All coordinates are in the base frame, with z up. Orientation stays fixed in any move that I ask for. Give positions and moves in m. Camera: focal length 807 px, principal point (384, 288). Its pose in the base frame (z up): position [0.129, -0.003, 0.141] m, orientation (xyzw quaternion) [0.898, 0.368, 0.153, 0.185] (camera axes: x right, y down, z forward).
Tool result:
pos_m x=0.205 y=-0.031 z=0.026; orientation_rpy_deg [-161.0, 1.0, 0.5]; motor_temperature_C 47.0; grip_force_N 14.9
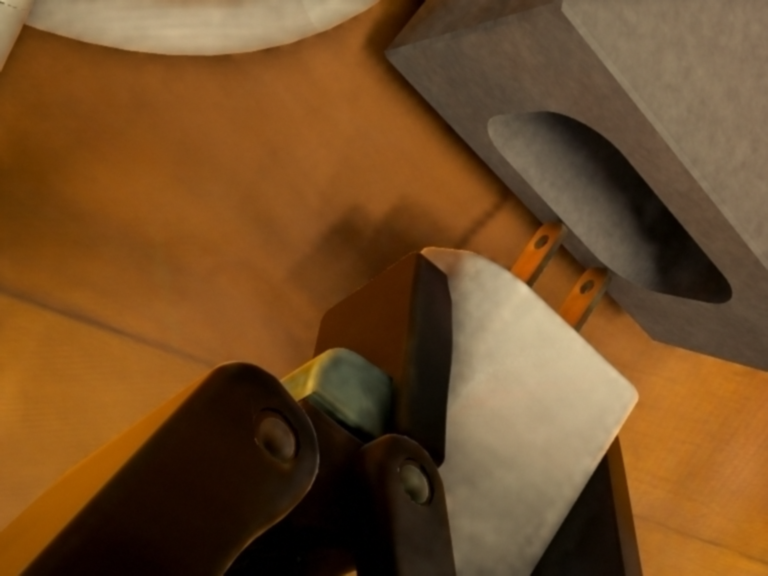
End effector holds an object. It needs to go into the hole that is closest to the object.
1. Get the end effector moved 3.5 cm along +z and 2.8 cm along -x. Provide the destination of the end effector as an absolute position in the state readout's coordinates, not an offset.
x=0.177 y=-0.031 z=0.061
